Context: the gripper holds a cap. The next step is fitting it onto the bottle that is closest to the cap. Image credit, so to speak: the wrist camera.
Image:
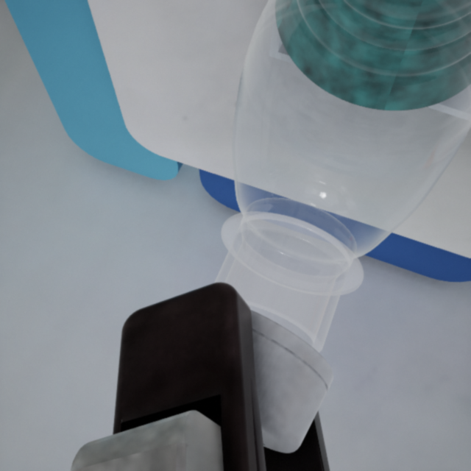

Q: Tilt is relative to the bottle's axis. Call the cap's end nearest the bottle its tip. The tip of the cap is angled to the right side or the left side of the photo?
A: It is angled to the right side.
